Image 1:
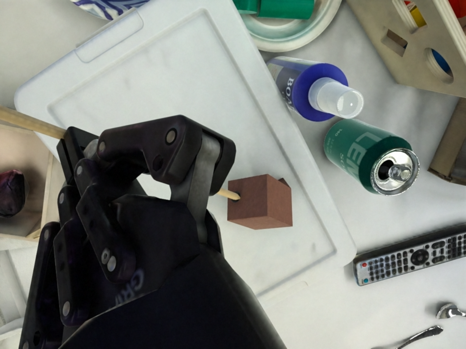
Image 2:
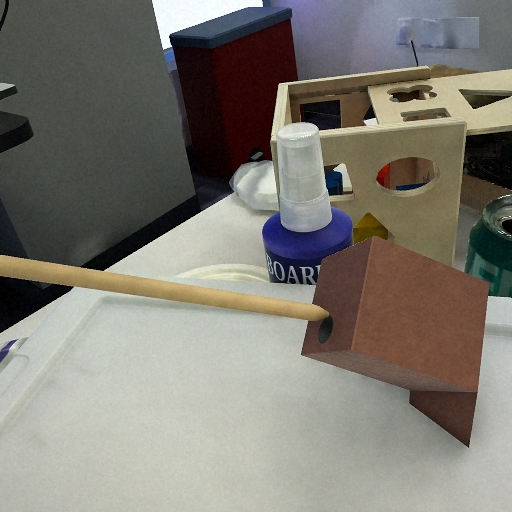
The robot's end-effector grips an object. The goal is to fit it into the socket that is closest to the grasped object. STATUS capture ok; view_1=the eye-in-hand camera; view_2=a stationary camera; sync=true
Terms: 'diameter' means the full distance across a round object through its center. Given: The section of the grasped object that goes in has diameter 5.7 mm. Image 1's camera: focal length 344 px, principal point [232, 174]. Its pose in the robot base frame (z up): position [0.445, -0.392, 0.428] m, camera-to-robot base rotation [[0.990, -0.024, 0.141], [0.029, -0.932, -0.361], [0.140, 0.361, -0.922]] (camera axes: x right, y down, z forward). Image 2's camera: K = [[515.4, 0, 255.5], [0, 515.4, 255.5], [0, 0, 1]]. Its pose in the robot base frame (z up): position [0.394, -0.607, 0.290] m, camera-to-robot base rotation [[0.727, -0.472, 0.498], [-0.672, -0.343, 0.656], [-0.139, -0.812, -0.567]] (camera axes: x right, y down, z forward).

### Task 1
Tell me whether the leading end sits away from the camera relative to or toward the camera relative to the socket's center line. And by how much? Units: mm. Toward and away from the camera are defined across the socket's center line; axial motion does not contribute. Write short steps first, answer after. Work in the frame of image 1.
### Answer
Image 1: leading end at [239, 198], socket at [235, 196]
Image 2: leading end at [327, 314], socket at [325, 329]
Let g be the gap along the axis, d the offset away from image 1's camera, and s the offset downward in image 1
s ≈ -0.4 mm
In image 1 it looks -3.3 mm out along the axis: 0.58 g + 0.82 d = -3.3
In image 2 it looks 0.9 mm out along the axis: 0.9 g + 0.1 d - 0.42 s = 0.9
Solving: g = 1.4 mm, d = -5.0 mm
Answer: 5.0 mm toward
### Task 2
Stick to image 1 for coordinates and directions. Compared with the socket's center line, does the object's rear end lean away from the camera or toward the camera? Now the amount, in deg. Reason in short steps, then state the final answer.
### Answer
Leading end at [239, 198]
50 mm back along its center line: [195, 182]
If it were straight, that would be at [203, 182]
The difference has a component of 8.3 px away from the camera
At about 1.02 px/mm, that's 8.3 / 1.02 = 8.1 mm
Its rear end leans asin(8.1 / 50) = 9° that way, so its leading end points toward the camera
Answer: 9° away
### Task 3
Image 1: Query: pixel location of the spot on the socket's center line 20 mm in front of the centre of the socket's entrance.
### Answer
[222, 191]
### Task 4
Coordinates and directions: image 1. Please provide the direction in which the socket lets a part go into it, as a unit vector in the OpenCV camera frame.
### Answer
[0.53, 0.29, 0.80]
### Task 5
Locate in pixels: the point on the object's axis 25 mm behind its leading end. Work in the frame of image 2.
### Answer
[259, 304]
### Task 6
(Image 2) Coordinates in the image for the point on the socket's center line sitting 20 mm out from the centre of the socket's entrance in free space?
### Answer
[273, 311]
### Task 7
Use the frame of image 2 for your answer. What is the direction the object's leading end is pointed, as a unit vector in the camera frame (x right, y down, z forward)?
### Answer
[0.94, 0.17, 0.30]
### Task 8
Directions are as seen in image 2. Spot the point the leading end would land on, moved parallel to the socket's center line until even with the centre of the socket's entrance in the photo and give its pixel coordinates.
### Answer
[331, 316]
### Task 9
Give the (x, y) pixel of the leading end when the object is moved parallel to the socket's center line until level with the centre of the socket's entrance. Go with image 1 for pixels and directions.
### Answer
[240, 198]
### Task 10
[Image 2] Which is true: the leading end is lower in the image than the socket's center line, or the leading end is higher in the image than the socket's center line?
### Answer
Higher
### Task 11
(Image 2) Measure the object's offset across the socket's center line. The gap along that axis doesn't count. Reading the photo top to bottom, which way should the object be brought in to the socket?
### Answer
Toward the bottom
